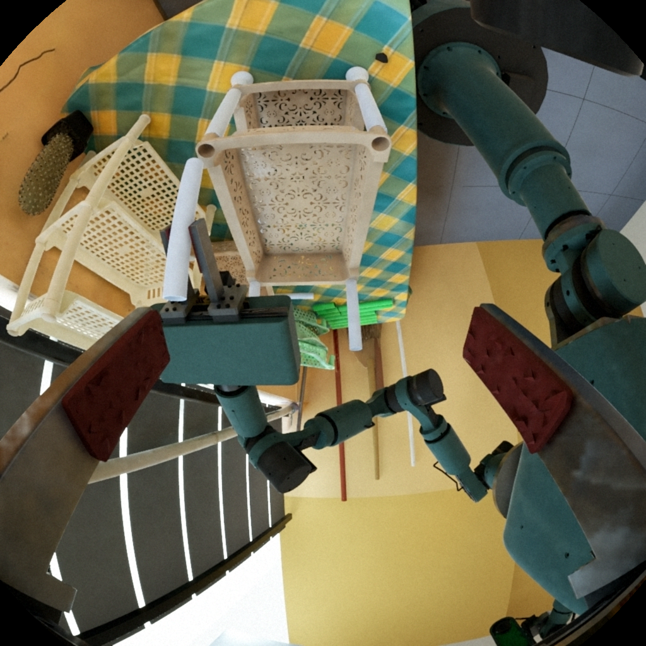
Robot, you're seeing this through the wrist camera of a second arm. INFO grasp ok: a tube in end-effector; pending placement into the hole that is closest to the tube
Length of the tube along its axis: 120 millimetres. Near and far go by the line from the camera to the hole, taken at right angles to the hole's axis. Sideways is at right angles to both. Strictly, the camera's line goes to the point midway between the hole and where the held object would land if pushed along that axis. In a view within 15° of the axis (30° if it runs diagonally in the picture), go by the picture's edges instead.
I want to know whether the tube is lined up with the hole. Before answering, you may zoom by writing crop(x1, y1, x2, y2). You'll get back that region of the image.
crop(150, 120, 260, 230)
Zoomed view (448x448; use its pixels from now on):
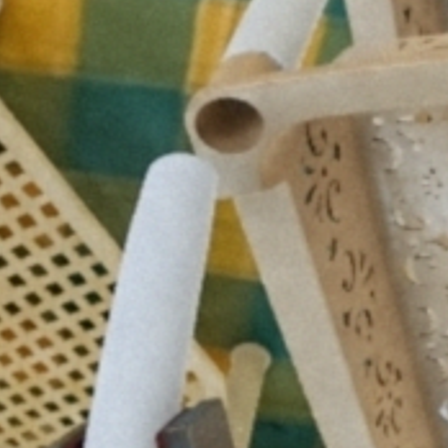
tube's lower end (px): (183, 175)
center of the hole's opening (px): (229, 125)
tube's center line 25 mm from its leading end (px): (162, 268)
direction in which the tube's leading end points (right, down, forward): [-0.02, -0.99, 0.13]
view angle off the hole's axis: 37°
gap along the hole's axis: 16 mm
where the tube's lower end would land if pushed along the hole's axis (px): (202, 132)
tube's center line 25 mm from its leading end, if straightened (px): (152, 249)
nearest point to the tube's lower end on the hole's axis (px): (211, 168)
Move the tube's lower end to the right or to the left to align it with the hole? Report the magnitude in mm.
5 mm right
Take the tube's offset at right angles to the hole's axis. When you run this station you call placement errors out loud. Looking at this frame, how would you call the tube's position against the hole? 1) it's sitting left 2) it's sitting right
1
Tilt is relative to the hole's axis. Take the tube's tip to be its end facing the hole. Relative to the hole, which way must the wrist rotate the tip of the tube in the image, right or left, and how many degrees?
Right, 8 degrees
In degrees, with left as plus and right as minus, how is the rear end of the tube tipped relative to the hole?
-8°
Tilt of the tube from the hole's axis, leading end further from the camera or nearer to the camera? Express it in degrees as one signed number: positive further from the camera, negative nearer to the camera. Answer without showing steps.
-12
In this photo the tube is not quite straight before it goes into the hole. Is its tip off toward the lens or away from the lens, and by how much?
Toward the lens, 12°
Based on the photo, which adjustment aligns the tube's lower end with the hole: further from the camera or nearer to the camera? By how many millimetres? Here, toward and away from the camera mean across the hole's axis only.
4 mm nearer
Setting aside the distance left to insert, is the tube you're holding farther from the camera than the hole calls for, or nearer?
Farther
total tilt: 14°
